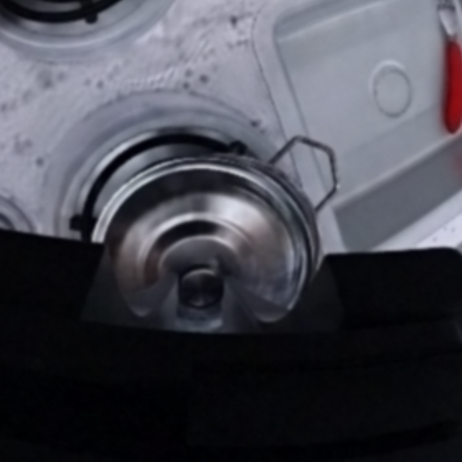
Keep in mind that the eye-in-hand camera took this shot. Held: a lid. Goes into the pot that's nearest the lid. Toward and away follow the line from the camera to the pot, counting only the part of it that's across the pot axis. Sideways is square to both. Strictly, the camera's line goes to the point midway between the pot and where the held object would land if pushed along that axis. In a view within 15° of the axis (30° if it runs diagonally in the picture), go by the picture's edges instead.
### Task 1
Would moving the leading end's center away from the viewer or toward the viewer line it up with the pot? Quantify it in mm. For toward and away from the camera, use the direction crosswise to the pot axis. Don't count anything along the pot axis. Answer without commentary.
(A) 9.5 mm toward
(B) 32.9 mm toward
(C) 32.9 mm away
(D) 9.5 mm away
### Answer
D
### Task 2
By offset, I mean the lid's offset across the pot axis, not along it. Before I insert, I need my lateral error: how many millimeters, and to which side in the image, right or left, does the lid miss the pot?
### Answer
6.8 mm, left
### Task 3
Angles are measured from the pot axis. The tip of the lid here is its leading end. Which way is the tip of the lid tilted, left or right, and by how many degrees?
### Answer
Right, 10 degrees
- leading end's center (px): [201, 266]
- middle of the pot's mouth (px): [219, 265]
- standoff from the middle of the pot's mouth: 11.7 mm
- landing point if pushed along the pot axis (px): [196, 256]
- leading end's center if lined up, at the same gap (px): [226, 275]
